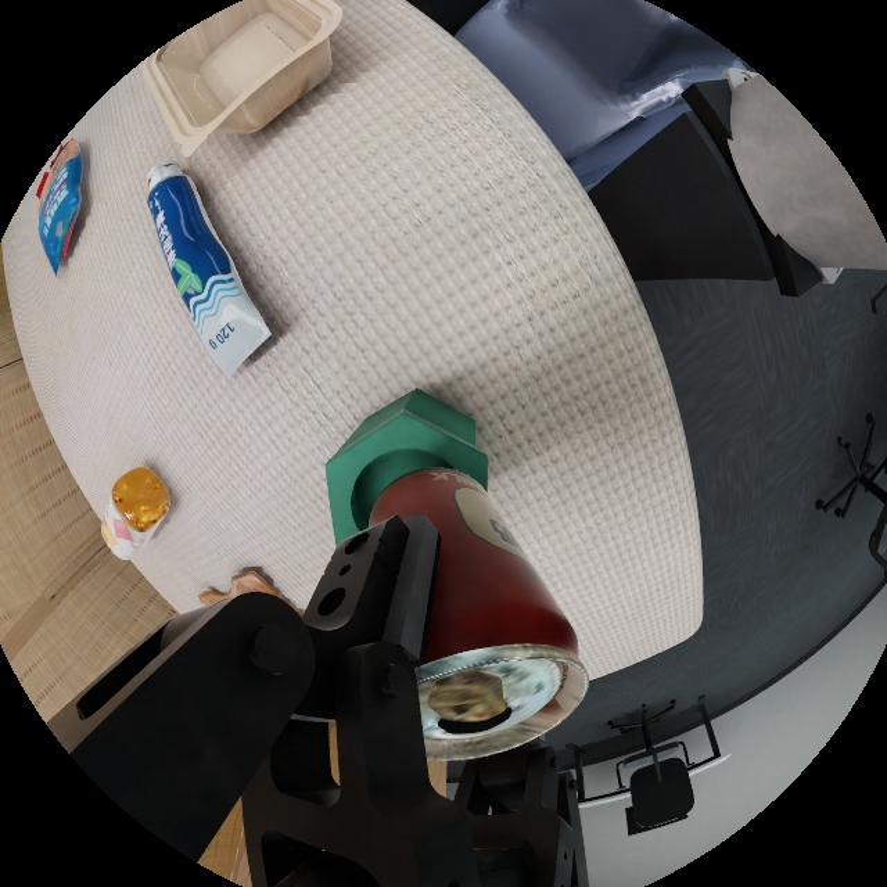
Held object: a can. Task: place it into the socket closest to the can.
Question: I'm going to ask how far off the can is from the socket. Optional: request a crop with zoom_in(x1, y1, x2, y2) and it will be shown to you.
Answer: zoom_in(260, 370, 650, 760)
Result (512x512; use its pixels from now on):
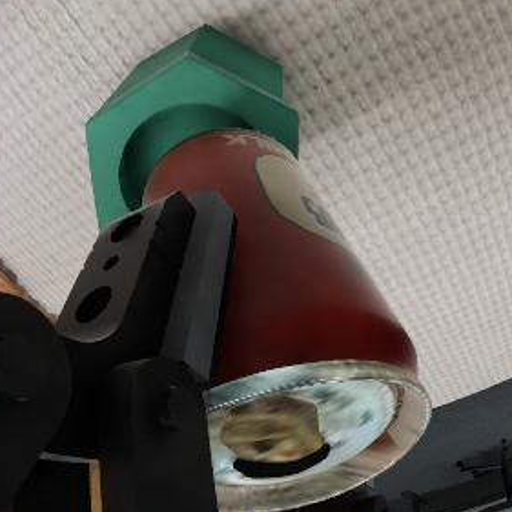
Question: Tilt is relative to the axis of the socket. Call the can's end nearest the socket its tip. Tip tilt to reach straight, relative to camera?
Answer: 6° away from the camera.
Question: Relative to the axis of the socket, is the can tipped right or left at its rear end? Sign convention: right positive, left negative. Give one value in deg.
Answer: +1
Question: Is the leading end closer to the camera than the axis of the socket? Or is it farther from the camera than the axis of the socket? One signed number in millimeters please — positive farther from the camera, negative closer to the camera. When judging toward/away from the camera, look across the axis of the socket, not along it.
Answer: +3.2
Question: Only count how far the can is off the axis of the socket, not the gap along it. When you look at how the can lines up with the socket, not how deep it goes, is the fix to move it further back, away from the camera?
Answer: No
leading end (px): [226, 204]
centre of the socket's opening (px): [195, 178]
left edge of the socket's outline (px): [119, 187]
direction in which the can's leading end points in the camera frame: [-0.14, -0.27, 0.95]
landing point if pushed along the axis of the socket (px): [221, 183]
